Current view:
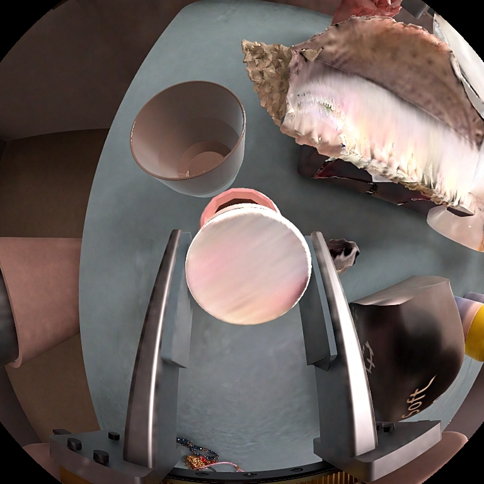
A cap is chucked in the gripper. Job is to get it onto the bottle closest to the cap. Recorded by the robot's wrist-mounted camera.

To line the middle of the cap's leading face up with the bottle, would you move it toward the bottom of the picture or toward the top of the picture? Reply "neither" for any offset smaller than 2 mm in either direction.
Up

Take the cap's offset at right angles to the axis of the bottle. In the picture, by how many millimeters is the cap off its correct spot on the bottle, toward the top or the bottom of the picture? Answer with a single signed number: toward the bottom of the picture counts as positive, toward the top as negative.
+11 mm

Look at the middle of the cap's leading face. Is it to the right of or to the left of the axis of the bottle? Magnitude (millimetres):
2 mm right

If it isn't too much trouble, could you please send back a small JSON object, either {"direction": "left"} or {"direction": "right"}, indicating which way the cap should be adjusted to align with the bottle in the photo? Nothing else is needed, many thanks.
{"direction": "left"}

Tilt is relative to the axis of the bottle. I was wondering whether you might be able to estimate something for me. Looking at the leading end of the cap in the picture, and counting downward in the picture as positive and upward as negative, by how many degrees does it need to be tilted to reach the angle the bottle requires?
+15.5°

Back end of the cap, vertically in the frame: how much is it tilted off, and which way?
15.5°, down

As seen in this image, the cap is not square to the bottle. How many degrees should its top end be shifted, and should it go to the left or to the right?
2.6 degrees, to the left

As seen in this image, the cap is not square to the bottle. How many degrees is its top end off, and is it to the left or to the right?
2.6 degrees, to the right

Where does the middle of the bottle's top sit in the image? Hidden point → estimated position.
x=240, y=227

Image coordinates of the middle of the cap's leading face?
x=246, y=255

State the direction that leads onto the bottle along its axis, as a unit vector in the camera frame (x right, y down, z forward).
[0.01, -0.01, 1.00]

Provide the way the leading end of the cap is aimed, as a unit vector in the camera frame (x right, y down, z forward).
[-0.04, -0.27, 0.96]

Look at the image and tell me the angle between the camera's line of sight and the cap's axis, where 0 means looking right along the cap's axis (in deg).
19.8

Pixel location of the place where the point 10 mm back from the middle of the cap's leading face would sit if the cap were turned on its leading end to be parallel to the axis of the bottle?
x=246, y=257

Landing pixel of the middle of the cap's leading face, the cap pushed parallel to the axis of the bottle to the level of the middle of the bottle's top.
x=246, y=254

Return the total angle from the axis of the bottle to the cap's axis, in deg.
15.8
